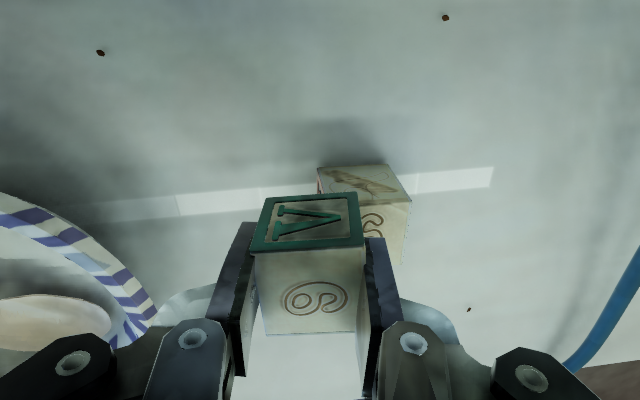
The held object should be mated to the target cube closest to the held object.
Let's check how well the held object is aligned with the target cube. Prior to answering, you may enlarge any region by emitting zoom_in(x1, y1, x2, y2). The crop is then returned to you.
zoom_in(130, 90, 440, 400)
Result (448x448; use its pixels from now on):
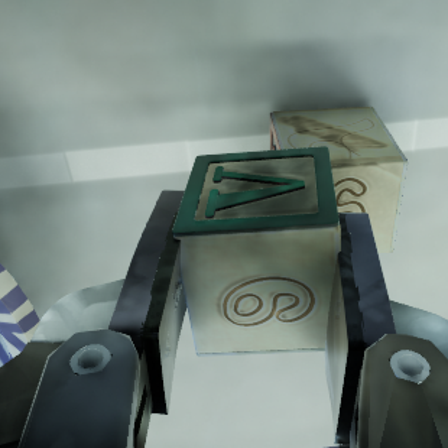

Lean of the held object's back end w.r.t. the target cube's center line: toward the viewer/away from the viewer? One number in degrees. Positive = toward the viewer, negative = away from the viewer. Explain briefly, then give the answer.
Leading end at (267, 208)
20 mm back along its center line: (262, 262)
If it were straight, that would be at (278, 269)
The difference has a component of 9.6 px toward the viewer
At about 3.6 px/mm, that's 9.6 / 3.6 = 2.7 mm
Its back end leans asin(2.7 / 20) = 8° that way, so its leading end points away from the viewer
Answer: 8

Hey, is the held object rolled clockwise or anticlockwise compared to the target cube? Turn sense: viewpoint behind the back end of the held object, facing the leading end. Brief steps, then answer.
Across its leading end, its midline runs from (204, 211) to (330, 205)
Matched to the target cube, that would run from (204, 207) to (330, 209)
So it's rolled about 4° anticlockwise
Answer: anticlockwise

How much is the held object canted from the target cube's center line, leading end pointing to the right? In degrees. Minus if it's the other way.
7

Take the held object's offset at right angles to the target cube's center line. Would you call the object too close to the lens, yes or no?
Yes

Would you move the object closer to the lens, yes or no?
No

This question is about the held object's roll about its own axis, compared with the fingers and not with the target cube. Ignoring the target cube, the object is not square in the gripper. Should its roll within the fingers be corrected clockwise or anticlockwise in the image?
Clockwise
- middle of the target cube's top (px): (343, 214)
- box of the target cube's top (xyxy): [283, 159, 409, 263]
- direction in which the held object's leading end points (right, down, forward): [0.03, -0.46, 0.89]
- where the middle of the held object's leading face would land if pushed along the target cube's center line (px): (264, 195)
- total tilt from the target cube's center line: 11°
